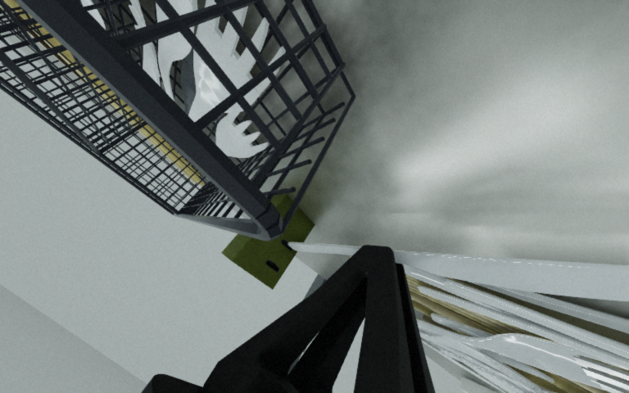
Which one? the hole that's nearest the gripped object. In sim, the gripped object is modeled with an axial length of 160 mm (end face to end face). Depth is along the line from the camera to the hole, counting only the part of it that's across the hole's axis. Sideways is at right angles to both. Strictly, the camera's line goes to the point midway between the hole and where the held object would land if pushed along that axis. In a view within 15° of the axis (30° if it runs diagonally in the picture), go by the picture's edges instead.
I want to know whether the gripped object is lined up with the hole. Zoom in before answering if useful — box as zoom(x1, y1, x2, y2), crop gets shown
zoom(260, 210, 360, 310)
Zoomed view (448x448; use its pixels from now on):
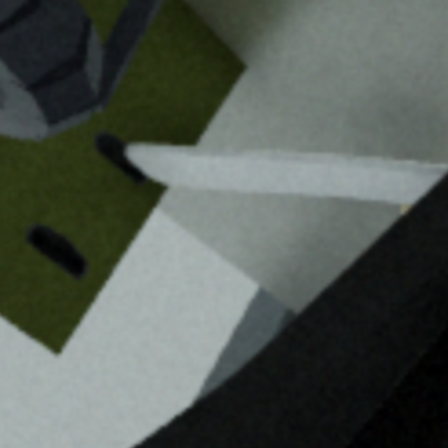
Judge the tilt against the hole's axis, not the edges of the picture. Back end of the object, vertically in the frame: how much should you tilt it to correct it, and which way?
5.7°, down
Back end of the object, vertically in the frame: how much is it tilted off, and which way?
5.7°, up
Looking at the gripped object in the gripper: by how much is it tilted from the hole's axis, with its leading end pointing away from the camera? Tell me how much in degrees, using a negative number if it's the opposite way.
-2.7
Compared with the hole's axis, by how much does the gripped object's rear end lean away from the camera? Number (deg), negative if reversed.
2.7
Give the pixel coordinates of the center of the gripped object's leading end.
[139, 162]
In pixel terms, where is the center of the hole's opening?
[123, 157]
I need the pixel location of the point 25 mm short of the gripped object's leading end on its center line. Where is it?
[235, 175]
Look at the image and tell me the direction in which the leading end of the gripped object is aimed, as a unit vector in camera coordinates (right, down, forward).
[-0.68, 0.12, 0.72]
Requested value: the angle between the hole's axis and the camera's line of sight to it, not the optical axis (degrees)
32.1
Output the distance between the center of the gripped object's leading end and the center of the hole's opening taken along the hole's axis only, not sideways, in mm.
6.0
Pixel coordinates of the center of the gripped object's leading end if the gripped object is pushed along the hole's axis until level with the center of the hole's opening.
[121, 157]
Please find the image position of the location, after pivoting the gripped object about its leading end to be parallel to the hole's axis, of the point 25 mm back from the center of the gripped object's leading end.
[226, 189]
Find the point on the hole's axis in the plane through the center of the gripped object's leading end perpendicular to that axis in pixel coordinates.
[141, 162]
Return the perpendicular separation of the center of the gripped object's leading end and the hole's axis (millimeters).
0.4
